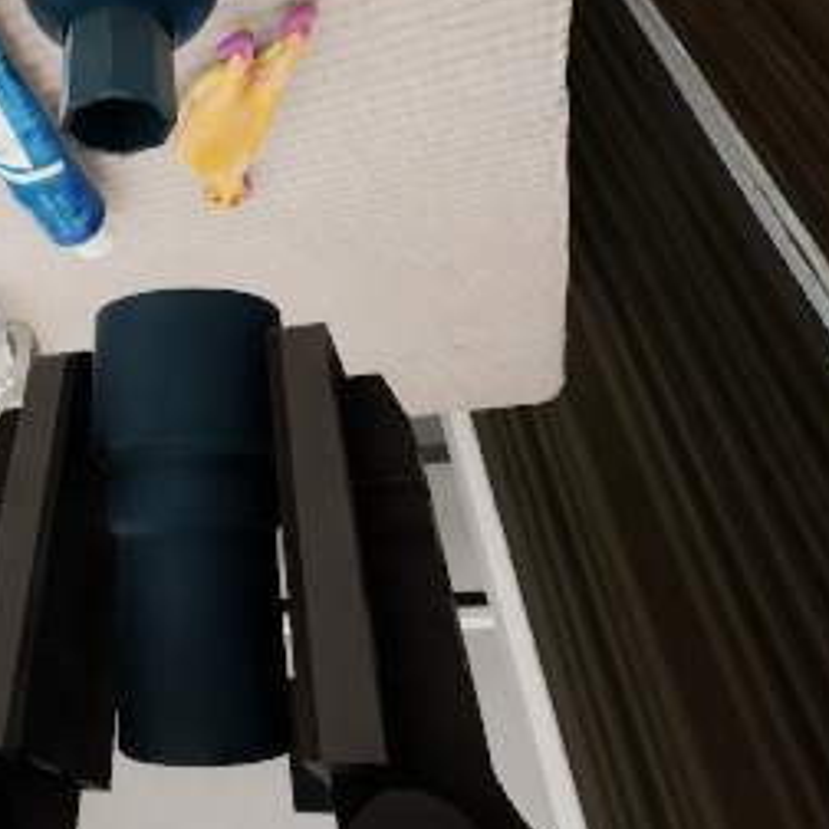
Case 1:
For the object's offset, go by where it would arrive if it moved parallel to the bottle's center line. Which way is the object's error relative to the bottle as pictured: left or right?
Right
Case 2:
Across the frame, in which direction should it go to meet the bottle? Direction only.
left
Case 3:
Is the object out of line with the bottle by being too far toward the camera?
No
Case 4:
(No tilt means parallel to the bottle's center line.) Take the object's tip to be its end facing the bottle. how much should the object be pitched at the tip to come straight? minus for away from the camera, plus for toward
-4.7°
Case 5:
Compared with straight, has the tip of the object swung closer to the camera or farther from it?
closer
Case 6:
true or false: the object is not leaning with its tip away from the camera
true
